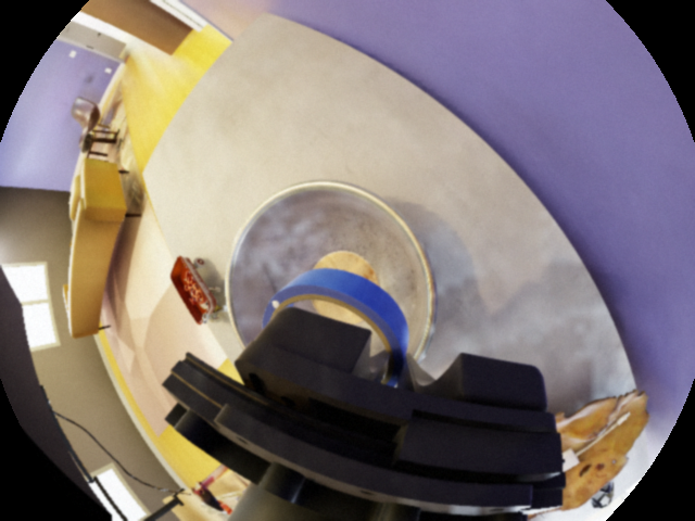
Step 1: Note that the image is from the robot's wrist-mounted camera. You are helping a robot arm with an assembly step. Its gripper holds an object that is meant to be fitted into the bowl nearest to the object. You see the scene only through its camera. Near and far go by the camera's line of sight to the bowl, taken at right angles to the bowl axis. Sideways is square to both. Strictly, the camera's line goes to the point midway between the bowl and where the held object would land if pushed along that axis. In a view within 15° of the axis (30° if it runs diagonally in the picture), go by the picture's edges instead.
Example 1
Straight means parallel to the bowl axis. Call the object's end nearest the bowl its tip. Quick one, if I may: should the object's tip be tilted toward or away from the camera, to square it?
Away
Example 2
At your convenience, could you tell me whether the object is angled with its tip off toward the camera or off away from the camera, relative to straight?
Toward
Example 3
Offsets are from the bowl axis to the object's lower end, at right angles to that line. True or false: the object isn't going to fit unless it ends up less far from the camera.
False
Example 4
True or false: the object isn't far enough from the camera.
True
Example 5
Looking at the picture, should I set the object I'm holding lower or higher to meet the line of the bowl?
higher
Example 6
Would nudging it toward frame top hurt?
No
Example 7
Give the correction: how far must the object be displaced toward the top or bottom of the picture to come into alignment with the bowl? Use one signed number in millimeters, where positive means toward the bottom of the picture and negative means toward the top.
-29.7 mm
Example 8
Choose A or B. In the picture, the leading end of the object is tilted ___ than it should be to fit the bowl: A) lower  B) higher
B
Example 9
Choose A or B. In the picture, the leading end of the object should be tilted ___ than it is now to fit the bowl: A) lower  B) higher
A
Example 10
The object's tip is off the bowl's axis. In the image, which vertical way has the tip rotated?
Up
